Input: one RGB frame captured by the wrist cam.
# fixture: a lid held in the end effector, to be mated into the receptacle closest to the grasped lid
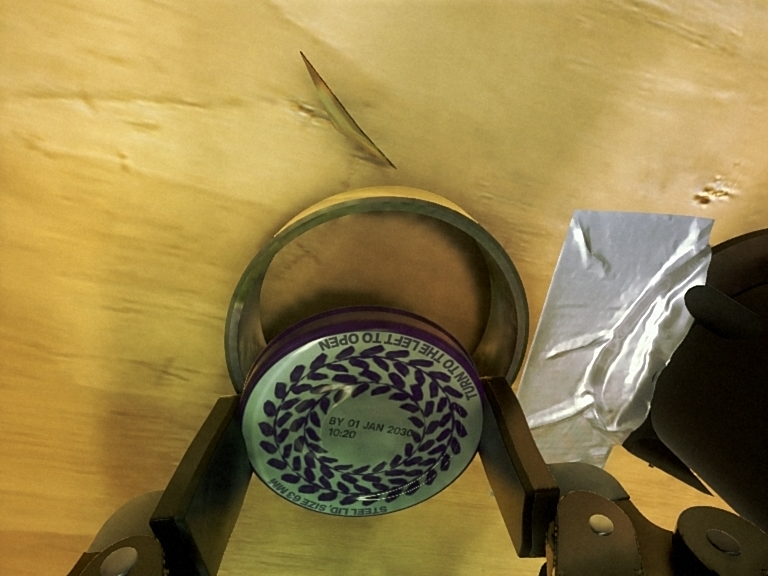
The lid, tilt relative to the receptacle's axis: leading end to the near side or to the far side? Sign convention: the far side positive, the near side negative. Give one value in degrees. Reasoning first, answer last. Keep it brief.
If it were straight, the lid would be seen about 41° from end-on
It's seen about 41° from end-on
Its rear end leans 41 - 41 = 0°
=> 0

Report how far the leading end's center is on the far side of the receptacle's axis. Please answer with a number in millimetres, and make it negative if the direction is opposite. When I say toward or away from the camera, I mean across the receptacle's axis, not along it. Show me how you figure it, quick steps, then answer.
Leading end at [364, 409], receptacle at [380, 351]
Gap along the axis ≈ 3.4 mm
Pushed straight in, it lands at [364, 401]
Its miss has a component of 49.0 px to the far side
Scale that way ≈ 2.93 px/mm
Offset = 49.0 / 2.93 = 16.7 mm
=> 16.7

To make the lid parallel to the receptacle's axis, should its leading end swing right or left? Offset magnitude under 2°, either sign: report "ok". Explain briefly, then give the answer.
Leading end at [364, 409]
10 mm back along its center line: [365, 436]
If it were straight, that would be at [365, 436]
The difference has a component of 0.1 px right
At about 3.9 px/mm, that's 0.1 / 3.9 = 0.0 mm
Its rear end leans asin(0.0 / 10) = 0° that way
=> ok
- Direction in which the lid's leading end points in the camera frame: [-0.08, -0.40, 0.91]
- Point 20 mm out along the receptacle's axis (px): [386, 400]
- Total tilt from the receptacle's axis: 0°
